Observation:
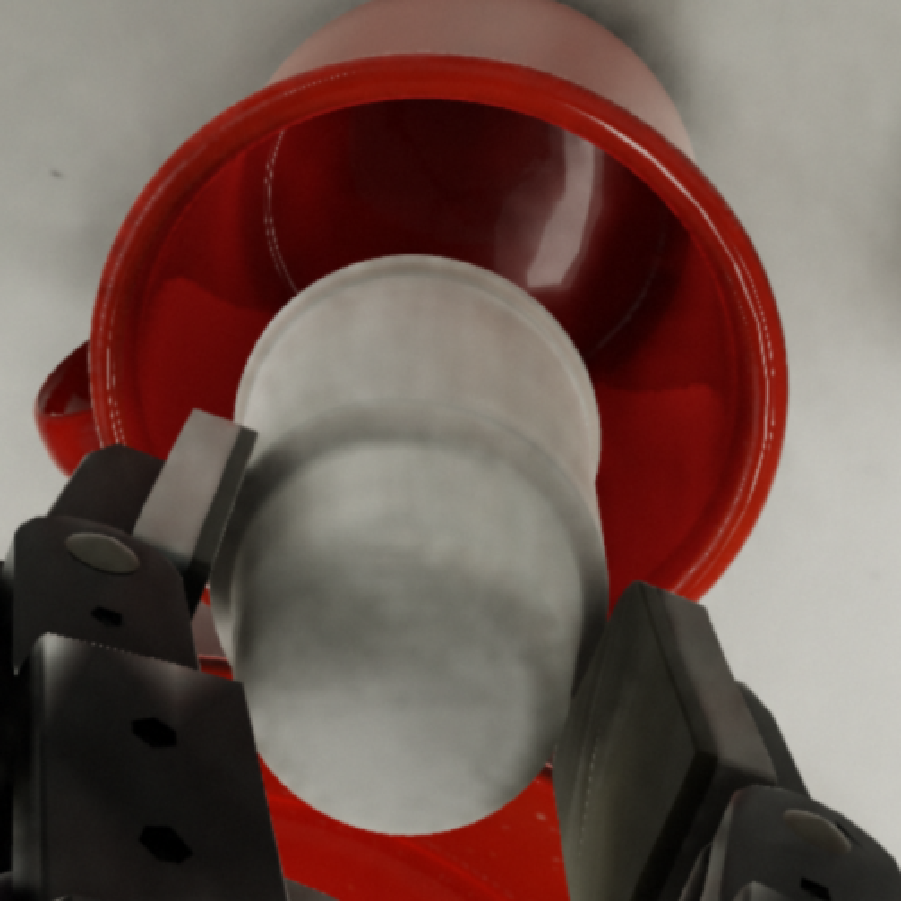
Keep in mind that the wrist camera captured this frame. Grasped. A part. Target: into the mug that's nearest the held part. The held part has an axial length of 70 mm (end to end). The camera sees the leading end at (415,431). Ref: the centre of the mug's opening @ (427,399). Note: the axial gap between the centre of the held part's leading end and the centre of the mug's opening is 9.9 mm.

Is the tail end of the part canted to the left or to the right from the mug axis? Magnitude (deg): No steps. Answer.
Right, 2°

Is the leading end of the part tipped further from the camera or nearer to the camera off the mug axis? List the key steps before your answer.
Leading end at (415,431)
50 mm back along its center line: (403,601)
If it were straight, that would be at (368,664)
The difference has a component of 65.6 px nearer to the camera
At about 8.84 px/mm, that's 65.6 / 8.84 = 7.4 mm
Its tail end leans asin(7.4 / 50) = 9° that way, so its leading end points further from the camera
Answer: Further
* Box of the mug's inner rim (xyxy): [121, 95, 753, 668]
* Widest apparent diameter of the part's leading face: 364 px
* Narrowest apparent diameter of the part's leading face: 345 px
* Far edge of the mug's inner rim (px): (375,662)
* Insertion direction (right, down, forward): [0.17, -0.33, 0.93]
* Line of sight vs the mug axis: 26°
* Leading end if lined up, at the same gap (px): (420,434)
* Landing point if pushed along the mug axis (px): (422,396)
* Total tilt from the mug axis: 9°
